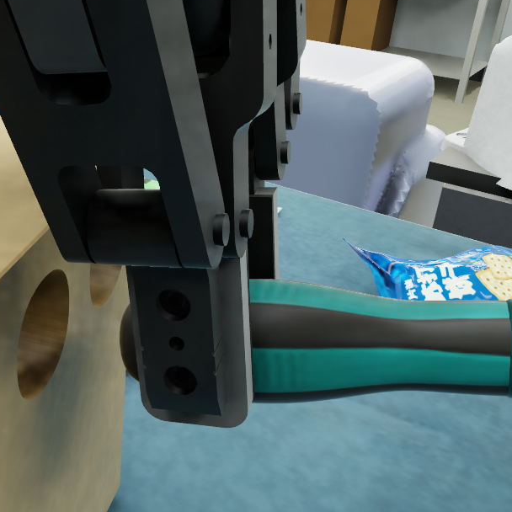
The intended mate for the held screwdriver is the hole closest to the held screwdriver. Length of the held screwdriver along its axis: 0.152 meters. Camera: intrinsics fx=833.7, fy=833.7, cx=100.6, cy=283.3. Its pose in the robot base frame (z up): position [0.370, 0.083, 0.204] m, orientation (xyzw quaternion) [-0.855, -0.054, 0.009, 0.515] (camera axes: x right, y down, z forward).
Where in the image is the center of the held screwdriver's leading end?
(127, 336)
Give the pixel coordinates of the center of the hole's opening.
(44, 334)
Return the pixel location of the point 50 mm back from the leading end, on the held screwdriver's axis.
(360, 343)
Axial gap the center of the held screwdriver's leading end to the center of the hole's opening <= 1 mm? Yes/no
no
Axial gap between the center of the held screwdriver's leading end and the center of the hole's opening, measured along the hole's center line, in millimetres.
17.9 mm
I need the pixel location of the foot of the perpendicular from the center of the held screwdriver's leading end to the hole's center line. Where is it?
(119, 351)
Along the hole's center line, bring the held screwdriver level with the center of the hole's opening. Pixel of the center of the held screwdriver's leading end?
(54, 319)
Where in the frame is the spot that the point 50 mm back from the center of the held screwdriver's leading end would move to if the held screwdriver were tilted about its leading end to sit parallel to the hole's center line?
(355, 387)
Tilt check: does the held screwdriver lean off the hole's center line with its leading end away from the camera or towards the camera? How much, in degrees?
away, 5°
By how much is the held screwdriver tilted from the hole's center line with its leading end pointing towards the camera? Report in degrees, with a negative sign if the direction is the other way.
-5
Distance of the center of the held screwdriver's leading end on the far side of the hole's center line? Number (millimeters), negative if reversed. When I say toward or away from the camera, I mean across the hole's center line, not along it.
+4.2
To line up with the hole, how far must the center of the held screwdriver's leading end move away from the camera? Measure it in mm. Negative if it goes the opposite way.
-4.2
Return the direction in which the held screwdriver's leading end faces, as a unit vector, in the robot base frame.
[-0.96, 0.22, -0.20]
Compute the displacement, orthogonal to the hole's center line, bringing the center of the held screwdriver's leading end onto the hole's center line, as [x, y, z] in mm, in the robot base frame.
[-1.4, -5.4, -0.8]
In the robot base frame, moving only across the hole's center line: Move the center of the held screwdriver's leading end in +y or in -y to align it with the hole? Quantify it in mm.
-y, 5.4 mm
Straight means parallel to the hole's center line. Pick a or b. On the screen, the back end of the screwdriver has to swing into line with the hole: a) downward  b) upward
a
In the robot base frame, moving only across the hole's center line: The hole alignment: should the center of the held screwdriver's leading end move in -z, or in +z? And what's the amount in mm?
-z, 0.8 mm
